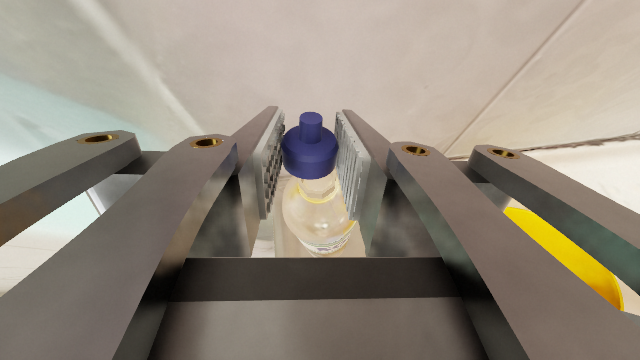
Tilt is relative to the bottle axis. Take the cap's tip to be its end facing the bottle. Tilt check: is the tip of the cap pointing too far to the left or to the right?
left

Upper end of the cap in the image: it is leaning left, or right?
right

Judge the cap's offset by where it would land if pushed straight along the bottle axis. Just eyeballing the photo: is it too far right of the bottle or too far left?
It's too far left.

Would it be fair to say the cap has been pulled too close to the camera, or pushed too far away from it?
pushed

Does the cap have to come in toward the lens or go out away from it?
in

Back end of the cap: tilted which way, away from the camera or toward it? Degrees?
Away from the camera, 16°

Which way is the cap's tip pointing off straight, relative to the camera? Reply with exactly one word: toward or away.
toward

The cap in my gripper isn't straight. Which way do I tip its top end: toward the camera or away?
Toward the camera.
